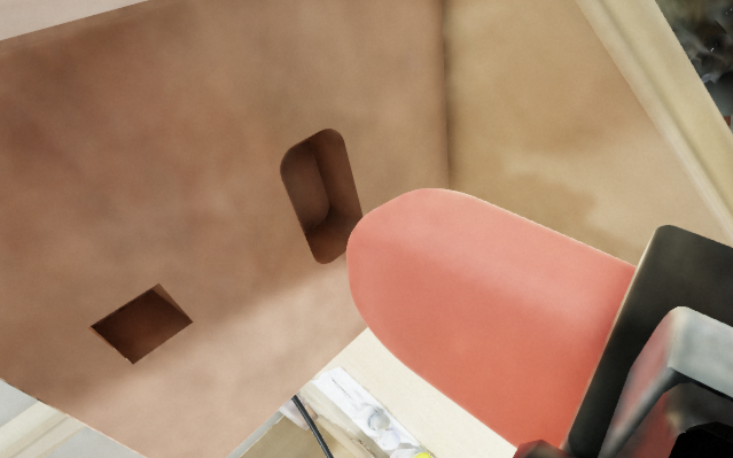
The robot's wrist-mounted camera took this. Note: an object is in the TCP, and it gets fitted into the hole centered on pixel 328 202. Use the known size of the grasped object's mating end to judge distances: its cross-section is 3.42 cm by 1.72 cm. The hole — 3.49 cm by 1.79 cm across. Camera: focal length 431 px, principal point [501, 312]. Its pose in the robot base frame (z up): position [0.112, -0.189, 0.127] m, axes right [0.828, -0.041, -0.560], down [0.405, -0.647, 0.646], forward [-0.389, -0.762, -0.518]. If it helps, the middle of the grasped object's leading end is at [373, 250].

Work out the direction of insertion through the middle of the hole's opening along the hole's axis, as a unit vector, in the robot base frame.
[-0.99, 0.13, 0.00]
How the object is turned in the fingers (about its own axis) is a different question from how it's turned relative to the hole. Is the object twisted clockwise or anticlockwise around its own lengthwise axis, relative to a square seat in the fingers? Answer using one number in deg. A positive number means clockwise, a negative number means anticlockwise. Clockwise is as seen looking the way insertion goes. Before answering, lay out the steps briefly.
Across its leading end, its midline runs from [343, 268] to [400, 234]
Square in the fingers, that would run from [343, 268] to [400, 233]
So it's rolled about 0°
=> 0
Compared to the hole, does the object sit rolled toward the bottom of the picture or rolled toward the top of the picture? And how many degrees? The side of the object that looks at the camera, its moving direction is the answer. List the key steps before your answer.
Across its leading end, its midline runs from [343, 268] to [400, 234]
Matched to the hole, that would run from [344, 273] to [400, 228]
So it's rolled about 11° toward the top of the picture
=> Up, 11°
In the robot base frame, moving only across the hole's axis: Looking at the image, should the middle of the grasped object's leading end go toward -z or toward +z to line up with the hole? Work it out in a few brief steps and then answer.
Move toward the bottom of the picture ≈ -3.9 mm, along [-0.07, -0.54, 0.84]
Move further from the camera ≈ 17.1 mm, along [-0.11, -0.83, -0.54]
z: -3.9 × 0.84 + 17.1 × -0.54 = -12.5 mm
=> -z
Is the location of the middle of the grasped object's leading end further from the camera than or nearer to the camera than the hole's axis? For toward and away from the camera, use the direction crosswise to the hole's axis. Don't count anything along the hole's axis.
Nearer
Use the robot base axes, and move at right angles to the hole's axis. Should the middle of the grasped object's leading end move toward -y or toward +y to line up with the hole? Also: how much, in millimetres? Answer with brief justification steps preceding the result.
Move toward the bottom of the picture ≈ -3.9 mm, along [-0.07, -0.54, 0.84]
Move further from the camera ≈ 17.1 mm, along [-0.11, -0.83, -0.54]
y: -3.9 × -0.54 + 17.1 × -0.83 = -12.1 mm
=> -y, 12.1 mm
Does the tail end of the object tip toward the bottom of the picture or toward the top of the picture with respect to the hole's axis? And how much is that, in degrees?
0°
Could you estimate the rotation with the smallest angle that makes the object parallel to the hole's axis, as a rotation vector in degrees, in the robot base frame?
[0, 0, 1]
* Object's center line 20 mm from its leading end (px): [458, 300]
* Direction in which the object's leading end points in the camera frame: [-0.83, -0.48, 0.28]
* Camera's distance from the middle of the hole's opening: 11.8 cm
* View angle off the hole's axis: 48°
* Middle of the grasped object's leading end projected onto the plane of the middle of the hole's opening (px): [267, 186]
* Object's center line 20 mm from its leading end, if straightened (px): [457, 300]
